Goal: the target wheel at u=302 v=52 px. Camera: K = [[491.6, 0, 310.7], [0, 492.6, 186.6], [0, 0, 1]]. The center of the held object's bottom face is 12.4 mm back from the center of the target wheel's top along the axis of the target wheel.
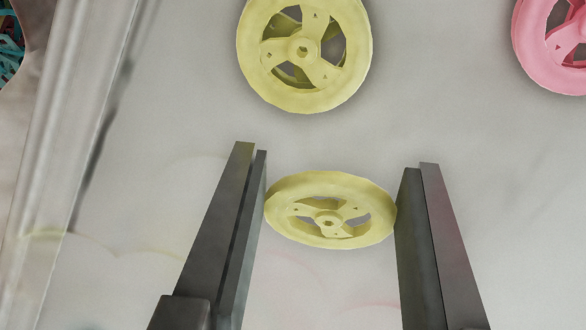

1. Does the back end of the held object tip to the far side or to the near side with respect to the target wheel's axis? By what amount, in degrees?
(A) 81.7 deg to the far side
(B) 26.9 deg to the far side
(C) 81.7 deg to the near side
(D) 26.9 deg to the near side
B
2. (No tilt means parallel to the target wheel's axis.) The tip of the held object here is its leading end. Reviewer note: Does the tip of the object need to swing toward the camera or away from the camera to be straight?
The tip needs to swing 26.9° away from the camera.
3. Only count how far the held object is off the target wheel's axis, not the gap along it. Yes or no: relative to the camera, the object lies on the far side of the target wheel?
Yes
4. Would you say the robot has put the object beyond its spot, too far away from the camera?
Yes
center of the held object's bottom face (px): (330, 204)
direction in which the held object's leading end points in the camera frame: [0.12, -0.84, 0.53]
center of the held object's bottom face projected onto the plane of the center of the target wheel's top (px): (333, 177)
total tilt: 27.1 deg
